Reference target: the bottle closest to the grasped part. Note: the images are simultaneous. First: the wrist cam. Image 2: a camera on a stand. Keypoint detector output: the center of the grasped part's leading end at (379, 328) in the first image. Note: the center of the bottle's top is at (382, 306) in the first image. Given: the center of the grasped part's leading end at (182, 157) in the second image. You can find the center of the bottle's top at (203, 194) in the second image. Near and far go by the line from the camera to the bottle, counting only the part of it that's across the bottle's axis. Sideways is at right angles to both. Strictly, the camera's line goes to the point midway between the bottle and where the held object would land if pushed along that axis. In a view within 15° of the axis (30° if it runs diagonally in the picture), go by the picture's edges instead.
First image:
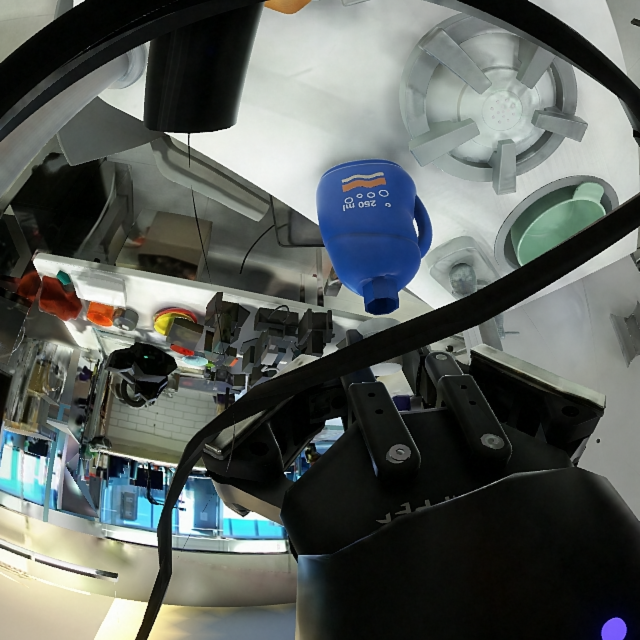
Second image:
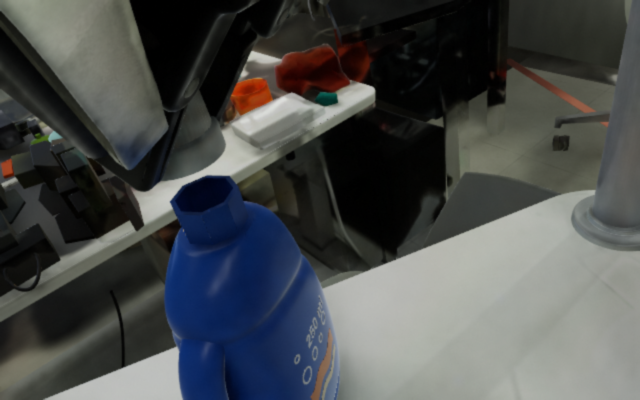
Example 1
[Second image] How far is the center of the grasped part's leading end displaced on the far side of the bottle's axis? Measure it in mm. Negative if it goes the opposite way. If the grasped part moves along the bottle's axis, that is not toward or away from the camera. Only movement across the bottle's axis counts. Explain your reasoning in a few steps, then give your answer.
The second image: leading end at (182, 157), bottle at (203, 194)
The first image: leading end at (379, 328), bottle at (382, 306)
Let g be the gap along the axis, d the offset away from the second image's camera, and s the offset to the right in the second image
s ≈ -1.7 mm
In the second image it looks 11.8 mm out along the axis: 0.85 g + 0.53 d = 11.8
In the first image it looks -2.9 mm across the axis (right is positive): -0.81 d - 0.58 s = -2.9
Solving: g = 10.9 mm, d = 4.8 mm
So: 4.8
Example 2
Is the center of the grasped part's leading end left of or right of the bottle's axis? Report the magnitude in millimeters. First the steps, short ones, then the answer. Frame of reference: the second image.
Leading end at (182, 157), bottle at (203, 194)
Gap along the axis ≈ 10.9 mm
Pushed straight on, it lands at (195, 188)
Its miss has a component of 6.0 px left
Scale that way ≈ 3.54 px/mm
Offset = 6.0 / 3.54 = 1.7 mm
So: 1.7 mm left
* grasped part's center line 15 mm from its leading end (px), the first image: (382, 354)
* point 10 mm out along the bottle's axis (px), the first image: (384, 322)
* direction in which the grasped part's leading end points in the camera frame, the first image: [-0.02, -0.87, 0.49]
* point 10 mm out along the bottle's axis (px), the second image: (192, 165)
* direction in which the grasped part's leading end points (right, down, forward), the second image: [0.18, 0.79, 0.59]
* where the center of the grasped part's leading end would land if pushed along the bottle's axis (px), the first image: (377, 310)
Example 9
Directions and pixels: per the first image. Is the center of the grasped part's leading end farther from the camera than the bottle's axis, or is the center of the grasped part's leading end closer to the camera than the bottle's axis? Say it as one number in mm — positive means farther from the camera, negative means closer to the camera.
4.2
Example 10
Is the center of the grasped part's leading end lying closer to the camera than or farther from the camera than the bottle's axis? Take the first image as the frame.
farther
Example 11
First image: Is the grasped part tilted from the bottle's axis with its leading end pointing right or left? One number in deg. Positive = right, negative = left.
0
